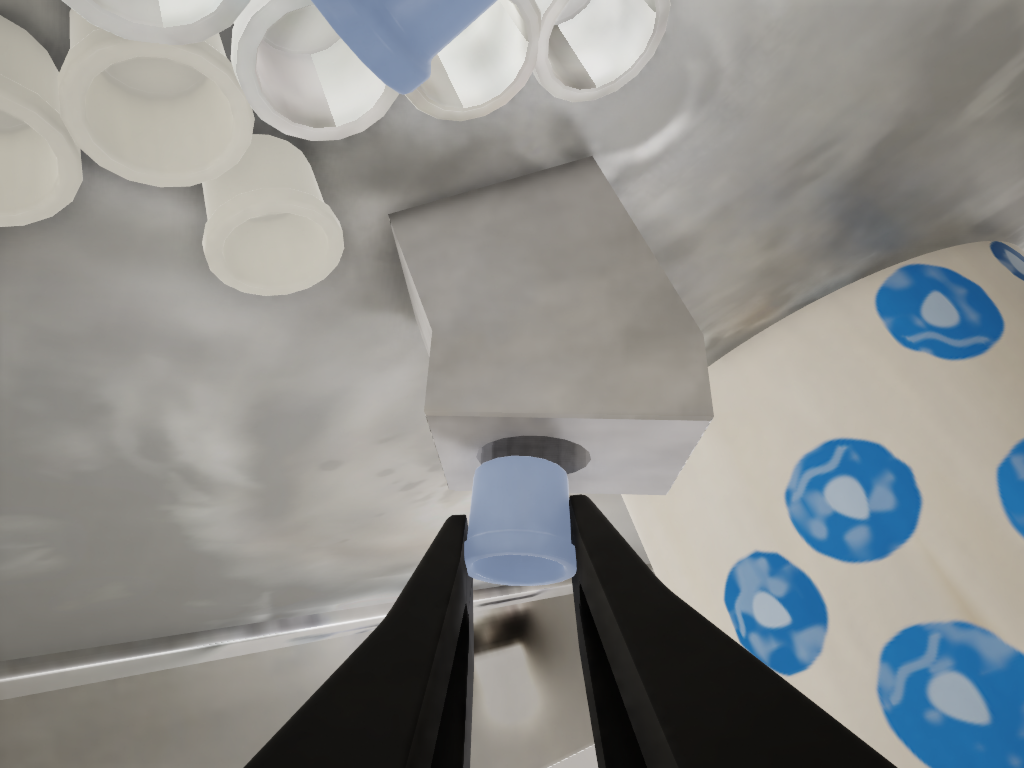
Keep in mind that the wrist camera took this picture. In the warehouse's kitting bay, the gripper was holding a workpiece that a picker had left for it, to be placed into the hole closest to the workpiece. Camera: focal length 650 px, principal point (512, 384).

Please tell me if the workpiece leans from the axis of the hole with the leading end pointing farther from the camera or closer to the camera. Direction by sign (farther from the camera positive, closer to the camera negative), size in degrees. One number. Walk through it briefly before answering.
If it were straight, the workpiece would be seen about 70° from end-on
It's seen about 66° from end-on
Its tail end leans 70 - 66 = 4° closer to the camera, so its leading end points farther from the camera
Answer: +4

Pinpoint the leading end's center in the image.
(520, 475)

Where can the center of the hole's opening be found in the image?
(533, 458)

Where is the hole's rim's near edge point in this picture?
(534, 435)

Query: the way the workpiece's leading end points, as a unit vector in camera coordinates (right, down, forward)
[0.03, -0.84, 0.54]

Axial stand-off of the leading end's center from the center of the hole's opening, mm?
3.3 mm

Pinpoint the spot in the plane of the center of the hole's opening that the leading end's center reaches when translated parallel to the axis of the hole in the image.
(521, 457)
